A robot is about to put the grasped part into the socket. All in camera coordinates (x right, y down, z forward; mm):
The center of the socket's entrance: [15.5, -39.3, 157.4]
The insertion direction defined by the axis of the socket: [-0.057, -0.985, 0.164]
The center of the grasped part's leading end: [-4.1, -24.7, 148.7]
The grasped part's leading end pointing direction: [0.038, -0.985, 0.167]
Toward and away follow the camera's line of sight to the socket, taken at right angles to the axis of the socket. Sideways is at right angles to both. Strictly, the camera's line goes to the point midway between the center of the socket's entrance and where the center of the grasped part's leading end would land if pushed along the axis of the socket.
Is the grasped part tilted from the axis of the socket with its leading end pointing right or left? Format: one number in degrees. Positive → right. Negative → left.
5
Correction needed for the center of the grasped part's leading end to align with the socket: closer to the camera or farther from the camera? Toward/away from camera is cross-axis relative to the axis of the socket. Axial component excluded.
farther
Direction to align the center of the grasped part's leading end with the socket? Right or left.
right
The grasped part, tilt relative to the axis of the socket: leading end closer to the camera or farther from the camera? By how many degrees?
farther, 1°
